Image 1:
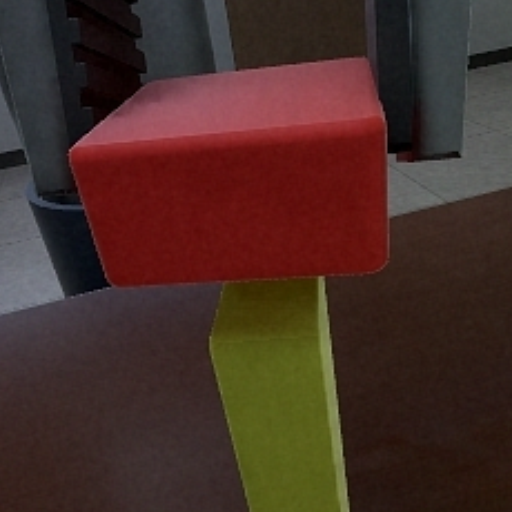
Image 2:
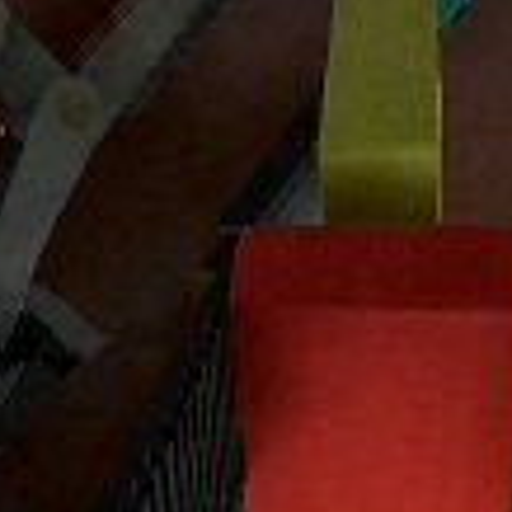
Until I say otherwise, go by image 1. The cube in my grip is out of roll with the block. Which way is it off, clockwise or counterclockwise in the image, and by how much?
Clockwise, by 2°.
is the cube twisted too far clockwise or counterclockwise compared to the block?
clockwise
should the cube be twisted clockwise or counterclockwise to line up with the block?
counterclockwise
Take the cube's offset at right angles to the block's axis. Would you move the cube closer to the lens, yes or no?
No
